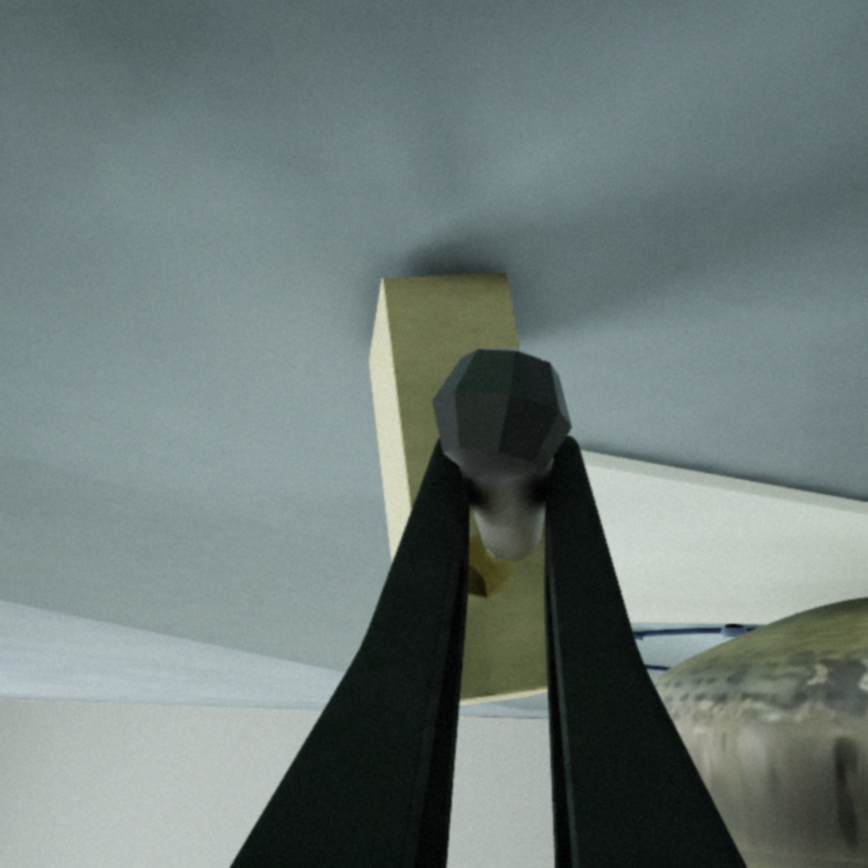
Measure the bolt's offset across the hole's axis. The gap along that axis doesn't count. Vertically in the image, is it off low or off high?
High

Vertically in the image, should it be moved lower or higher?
Lower

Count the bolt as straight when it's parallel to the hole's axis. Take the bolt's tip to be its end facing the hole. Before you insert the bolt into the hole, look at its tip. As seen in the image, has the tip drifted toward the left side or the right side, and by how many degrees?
The right side, 13 degrees

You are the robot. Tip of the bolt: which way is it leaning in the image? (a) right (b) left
a

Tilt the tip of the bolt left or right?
Left

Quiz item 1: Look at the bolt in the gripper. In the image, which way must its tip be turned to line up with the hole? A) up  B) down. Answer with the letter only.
B

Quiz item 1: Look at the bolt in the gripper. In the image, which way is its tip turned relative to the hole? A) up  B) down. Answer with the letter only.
A

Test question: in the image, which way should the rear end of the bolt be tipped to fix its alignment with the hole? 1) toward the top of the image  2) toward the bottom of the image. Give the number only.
1

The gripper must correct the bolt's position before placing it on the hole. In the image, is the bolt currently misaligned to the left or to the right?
To the right

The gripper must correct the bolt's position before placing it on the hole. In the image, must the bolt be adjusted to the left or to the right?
To the left

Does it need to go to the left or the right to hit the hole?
left
